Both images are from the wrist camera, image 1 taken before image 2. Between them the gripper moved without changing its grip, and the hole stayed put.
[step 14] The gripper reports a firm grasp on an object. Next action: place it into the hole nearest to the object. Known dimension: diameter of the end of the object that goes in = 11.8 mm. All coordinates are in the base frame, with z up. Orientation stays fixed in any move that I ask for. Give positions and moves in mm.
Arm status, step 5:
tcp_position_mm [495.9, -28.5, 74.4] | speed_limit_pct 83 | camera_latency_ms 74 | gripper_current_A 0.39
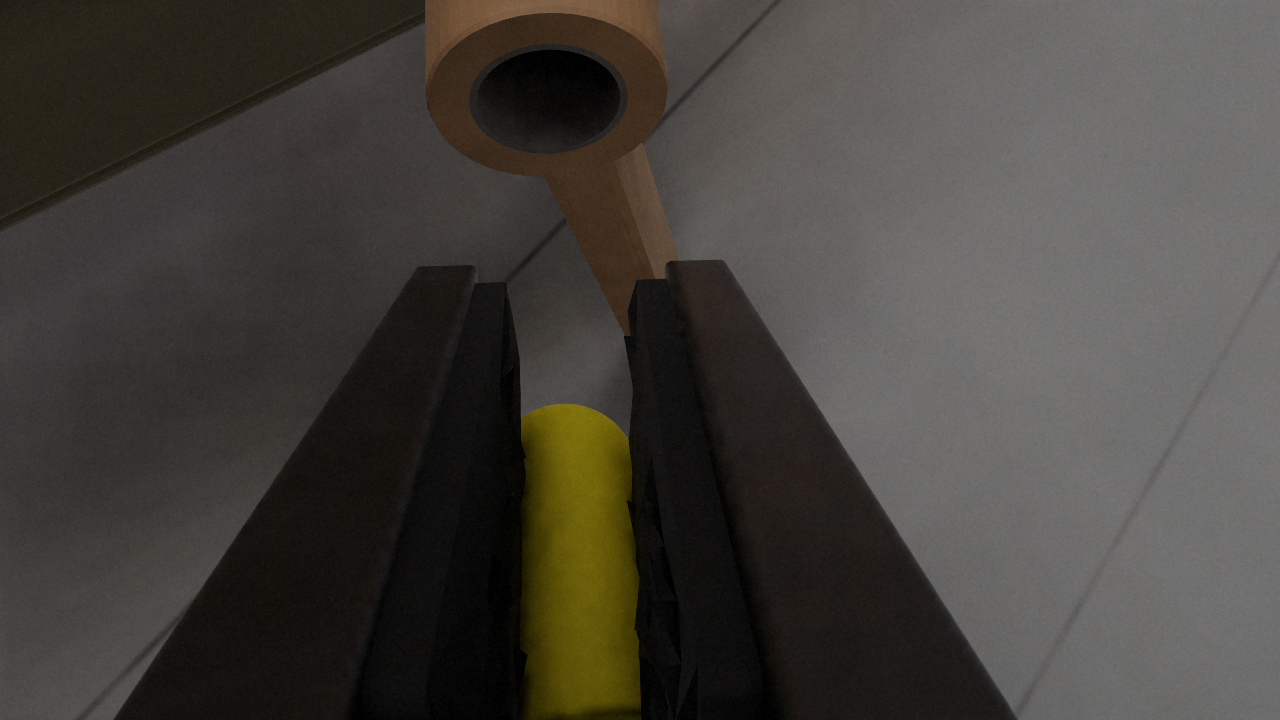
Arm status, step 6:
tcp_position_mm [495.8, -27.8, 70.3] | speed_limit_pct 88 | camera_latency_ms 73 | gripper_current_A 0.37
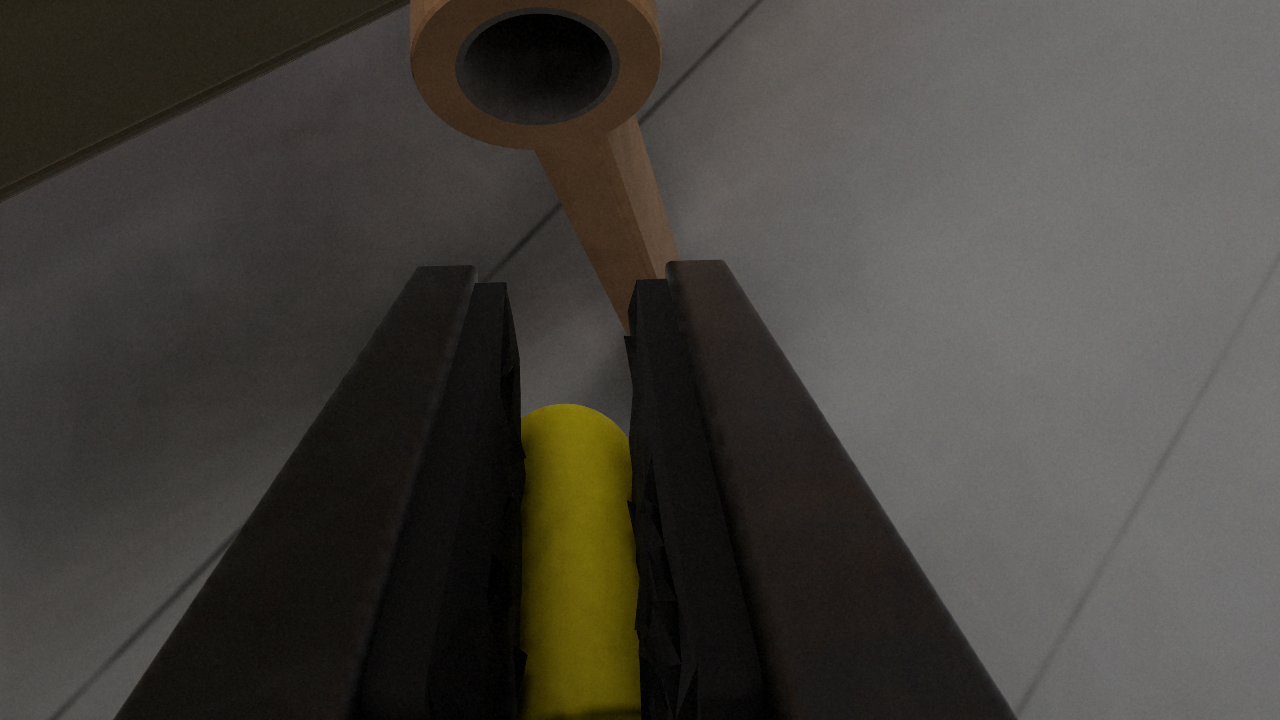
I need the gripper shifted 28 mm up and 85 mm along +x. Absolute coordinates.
[580.8, -27.8, 98.3]

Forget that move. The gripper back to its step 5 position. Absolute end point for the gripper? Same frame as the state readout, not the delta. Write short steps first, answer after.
Now at [495.8, -27.8, 70.3]
Move by [0.1, -0.7, 4.1]
x: 495.8 + 0.1 = 495.9
y: -27.8 - 0.7 = -28.5
z: 70.3 + 4.1 = 74.4
So: [495.9, -28.5, 74.4]

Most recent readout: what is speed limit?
88%
